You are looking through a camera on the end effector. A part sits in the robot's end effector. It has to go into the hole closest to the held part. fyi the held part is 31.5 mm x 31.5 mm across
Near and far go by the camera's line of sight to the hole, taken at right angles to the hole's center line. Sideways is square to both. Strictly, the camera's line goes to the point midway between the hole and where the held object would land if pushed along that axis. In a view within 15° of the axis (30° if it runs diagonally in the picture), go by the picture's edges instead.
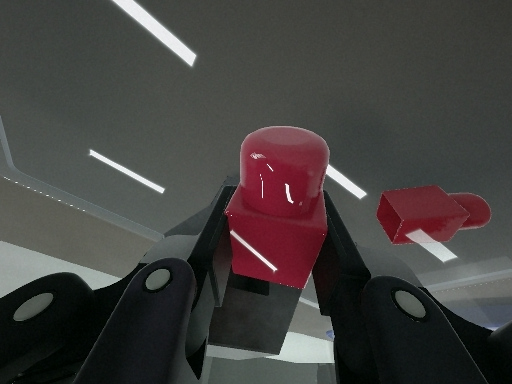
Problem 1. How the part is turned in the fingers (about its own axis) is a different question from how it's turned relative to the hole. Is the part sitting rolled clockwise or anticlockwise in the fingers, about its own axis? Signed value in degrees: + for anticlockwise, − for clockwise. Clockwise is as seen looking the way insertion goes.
-8

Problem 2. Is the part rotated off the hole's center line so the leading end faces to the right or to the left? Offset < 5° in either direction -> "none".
Right

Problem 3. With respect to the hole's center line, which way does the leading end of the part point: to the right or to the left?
Right

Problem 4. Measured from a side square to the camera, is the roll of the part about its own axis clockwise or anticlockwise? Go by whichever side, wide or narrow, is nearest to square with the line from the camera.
Clockwise

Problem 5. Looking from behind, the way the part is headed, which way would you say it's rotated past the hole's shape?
Clockwise.

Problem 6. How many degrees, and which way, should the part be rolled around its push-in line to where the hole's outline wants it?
10° counterclockwise.

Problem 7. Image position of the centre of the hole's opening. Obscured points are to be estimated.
(243, 256)

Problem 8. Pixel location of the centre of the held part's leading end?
(272, 249)

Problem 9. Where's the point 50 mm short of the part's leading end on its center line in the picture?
(282, 157)

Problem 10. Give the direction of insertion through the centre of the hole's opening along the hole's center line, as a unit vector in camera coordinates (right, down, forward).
[-0.41, 0.66, 0.62]

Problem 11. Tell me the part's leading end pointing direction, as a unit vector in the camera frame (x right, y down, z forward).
[0.00, 0.79, 0.62]

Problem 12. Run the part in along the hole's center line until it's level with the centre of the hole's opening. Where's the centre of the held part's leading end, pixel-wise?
(254, 266)

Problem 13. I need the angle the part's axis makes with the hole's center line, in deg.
25°
